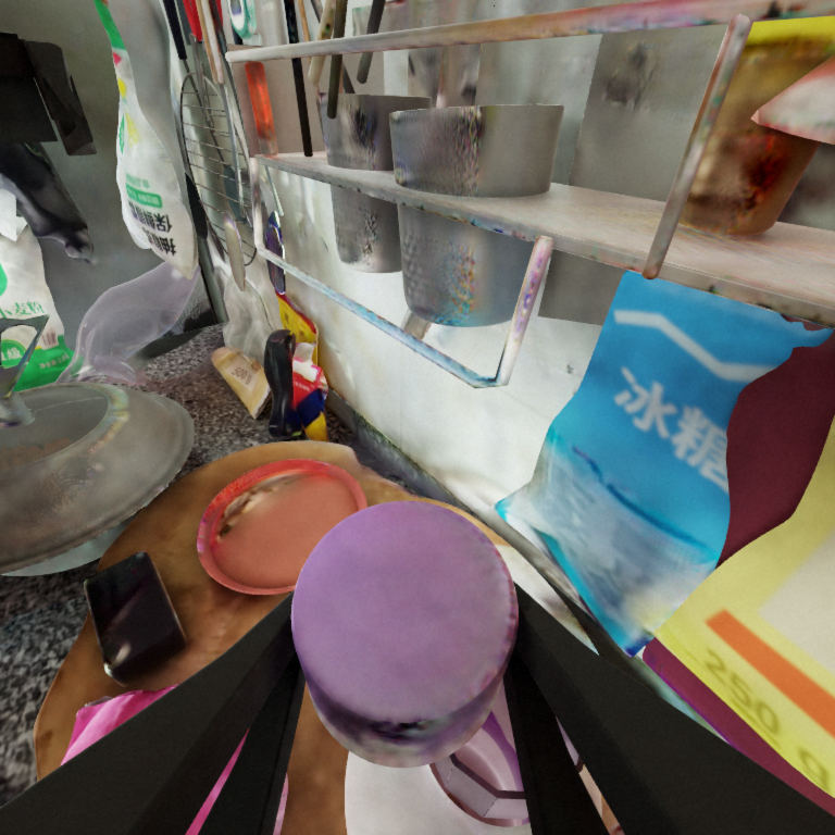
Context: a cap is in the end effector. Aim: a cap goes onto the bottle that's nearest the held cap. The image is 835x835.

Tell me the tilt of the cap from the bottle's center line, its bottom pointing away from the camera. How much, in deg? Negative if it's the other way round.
+3
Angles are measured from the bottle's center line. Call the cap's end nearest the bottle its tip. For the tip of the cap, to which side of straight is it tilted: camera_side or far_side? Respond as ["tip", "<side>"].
["tip", "far_side"]
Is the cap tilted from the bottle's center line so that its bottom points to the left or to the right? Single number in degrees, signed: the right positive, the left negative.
-1
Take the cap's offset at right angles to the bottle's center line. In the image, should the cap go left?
No
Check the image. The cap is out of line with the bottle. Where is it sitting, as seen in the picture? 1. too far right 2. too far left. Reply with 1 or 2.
2
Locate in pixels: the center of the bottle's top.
[508, 693]
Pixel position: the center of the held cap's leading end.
[404, 641]
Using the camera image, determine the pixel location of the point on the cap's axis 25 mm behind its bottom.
[405, 594]
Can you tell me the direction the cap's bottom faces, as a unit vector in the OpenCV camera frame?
[-0.03, 0.75, 0.66]
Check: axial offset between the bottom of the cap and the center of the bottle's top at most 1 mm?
No
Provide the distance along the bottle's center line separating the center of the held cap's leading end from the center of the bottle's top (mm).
15.3 mm
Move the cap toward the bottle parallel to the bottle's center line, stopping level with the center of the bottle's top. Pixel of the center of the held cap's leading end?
[404, 665]
